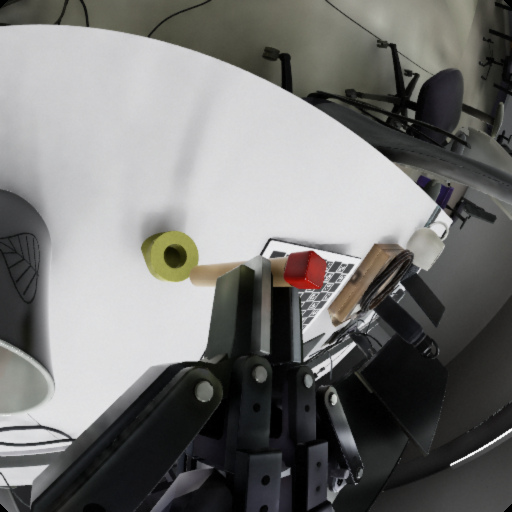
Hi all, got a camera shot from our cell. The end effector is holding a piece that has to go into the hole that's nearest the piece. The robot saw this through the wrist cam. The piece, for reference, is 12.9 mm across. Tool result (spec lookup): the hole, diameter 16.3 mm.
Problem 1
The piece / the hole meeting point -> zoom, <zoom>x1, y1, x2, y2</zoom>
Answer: <zoom>120, 200, 240, 320</zoom>
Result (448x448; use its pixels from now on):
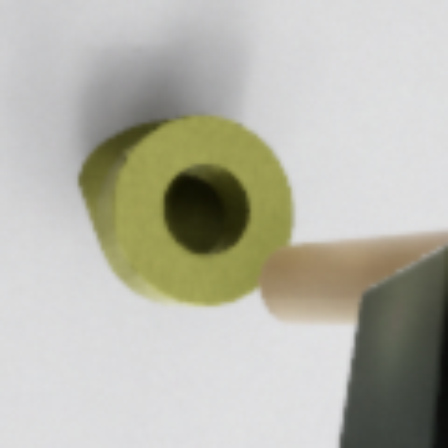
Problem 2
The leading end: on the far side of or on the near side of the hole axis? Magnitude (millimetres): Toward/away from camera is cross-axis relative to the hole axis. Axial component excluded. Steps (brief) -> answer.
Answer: Leading end at x=295, y=284, hole at x=206, y=209
Gap along the axis ≈ 19.9 mm
Pushed straight in, it lands at x=254, y=287
Its miss has a component of 30.8 px to the far side
Scale that way ≈ 5.25 px/mm
Offset = 30.8 / 5.25 = 5.9 mm
Final answer: 5.9 mm to the far side
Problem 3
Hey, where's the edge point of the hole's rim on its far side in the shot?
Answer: x=248, y=201
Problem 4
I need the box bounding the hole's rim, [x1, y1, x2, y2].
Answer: [163, 163, 249, 255]
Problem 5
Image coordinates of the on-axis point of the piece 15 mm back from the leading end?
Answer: x=341, y=282
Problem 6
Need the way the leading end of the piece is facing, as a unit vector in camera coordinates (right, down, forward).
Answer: [-0.65, 0.09, 0.76]
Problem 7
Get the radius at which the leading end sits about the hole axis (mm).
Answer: 16.5
